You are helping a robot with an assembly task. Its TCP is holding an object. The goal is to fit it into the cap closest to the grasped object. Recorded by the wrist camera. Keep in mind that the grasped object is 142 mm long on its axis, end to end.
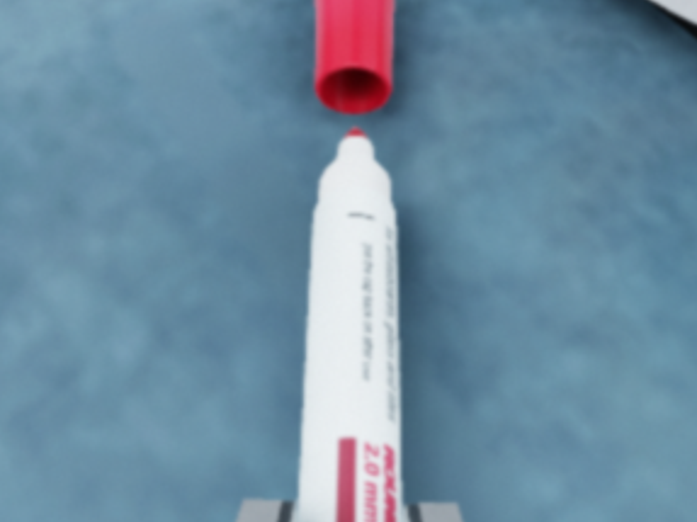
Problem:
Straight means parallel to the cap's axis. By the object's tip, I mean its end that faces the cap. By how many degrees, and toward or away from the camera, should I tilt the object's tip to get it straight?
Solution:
14.3 degrees, toward the camera.
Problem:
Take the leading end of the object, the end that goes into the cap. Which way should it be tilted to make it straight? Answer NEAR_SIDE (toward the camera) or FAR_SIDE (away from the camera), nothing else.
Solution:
NEAR_SIDE
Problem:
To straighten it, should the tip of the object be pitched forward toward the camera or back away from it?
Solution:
The tip should be pitched forward toward the camera.
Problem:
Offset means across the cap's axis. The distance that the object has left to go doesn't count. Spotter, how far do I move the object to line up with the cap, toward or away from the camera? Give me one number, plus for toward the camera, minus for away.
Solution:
-3.0 mm
